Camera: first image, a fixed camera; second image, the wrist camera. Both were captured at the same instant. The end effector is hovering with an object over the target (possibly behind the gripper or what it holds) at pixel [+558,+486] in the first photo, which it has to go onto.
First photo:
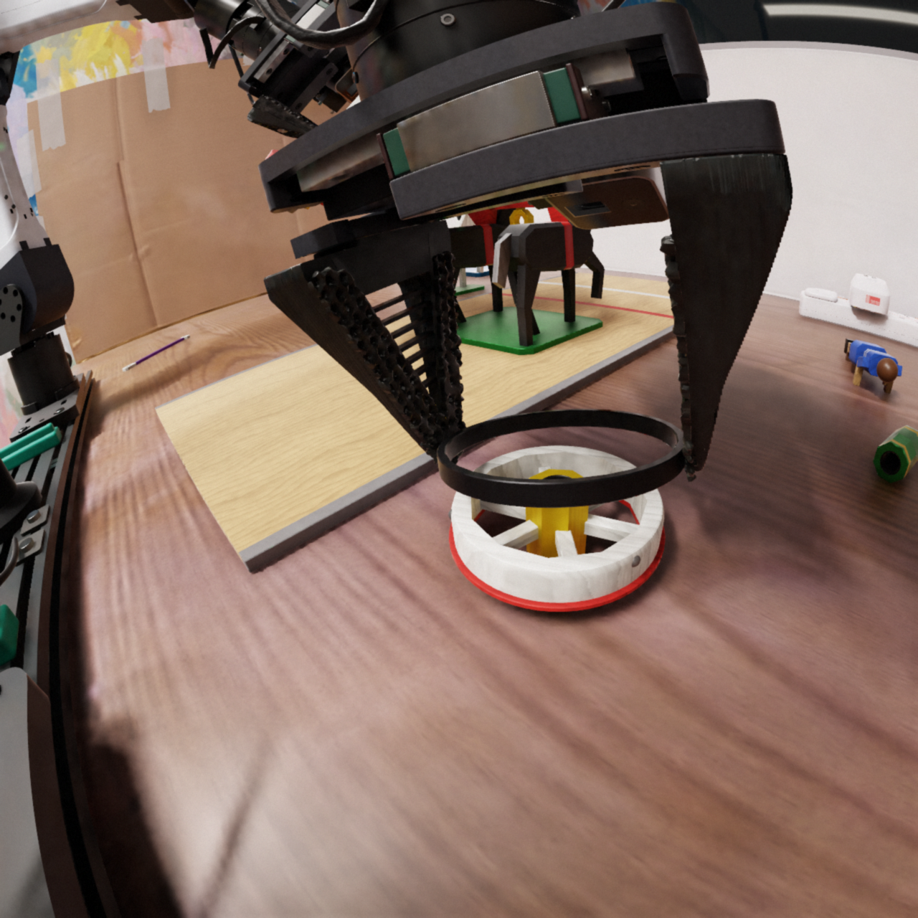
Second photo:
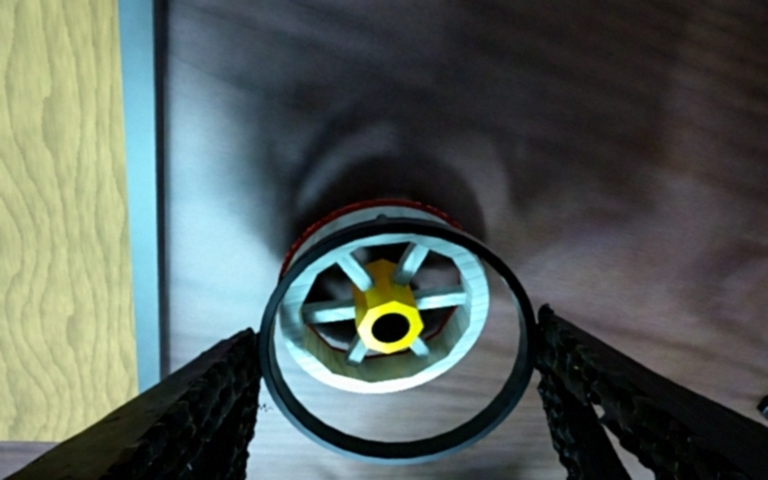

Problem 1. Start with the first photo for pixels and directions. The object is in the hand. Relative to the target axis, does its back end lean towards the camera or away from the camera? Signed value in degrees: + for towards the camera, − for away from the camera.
-12

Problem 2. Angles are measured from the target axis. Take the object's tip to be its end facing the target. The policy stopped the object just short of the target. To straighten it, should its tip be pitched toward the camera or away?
Its tip should be pitched away from the camera.

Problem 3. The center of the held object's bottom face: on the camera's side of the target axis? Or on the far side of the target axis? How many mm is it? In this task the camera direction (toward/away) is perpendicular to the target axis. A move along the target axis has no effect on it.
far side, 2.0 mm

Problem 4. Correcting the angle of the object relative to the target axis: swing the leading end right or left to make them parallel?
left

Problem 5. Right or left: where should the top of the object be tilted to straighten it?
right

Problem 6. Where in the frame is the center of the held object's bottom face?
[562, 456]

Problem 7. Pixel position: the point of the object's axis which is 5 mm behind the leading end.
[561, 439]

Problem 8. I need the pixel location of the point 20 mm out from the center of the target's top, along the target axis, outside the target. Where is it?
[558, 426]

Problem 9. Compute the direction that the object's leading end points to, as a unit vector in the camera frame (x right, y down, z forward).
[0.12, 0.95, 0.30]

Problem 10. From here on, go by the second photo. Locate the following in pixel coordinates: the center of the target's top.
[391, 328]

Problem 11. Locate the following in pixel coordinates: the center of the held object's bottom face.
[397, 344]

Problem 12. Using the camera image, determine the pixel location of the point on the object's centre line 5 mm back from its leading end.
[398, 355]

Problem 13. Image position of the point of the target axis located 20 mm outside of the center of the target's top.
[404, 382]

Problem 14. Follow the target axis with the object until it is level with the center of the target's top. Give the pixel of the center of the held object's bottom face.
[391, 322]

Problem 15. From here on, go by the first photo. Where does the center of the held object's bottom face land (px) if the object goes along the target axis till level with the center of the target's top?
[561, 482]

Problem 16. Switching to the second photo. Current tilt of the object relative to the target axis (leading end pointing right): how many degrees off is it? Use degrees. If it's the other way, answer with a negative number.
5

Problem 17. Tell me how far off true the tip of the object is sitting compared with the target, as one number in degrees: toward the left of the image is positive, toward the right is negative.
-5°
